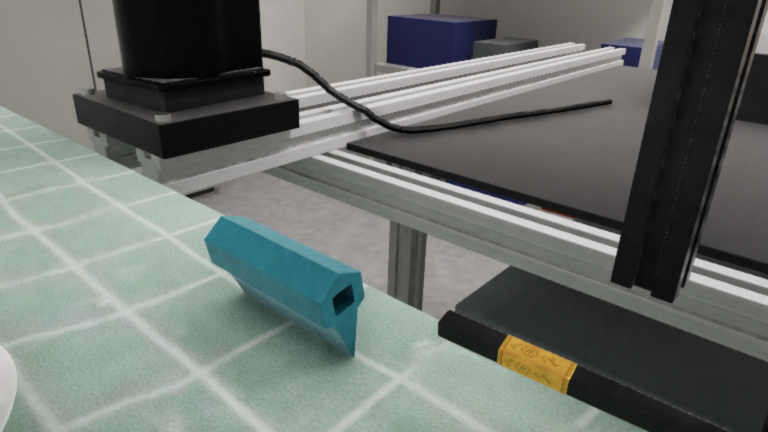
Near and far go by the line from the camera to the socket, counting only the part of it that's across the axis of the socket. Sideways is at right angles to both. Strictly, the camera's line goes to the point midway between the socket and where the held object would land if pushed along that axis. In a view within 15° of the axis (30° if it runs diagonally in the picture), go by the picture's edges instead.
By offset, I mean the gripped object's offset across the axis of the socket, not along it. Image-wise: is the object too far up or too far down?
Too far up

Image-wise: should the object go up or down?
Down

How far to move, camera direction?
5.7 mm toward the camera.

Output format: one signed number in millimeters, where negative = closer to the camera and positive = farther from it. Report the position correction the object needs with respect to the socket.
-5.7

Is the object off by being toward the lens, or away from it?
Away from the lens, 5.7 mm.

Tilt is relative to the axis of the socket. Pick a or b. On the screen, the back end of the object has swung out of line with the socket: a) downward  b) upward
b

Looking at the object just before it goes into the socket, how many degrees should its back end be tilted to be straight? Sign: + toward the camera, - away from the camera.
+6°

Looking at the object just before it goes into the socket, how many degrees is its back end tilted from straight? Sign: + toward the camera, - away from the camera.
-6°
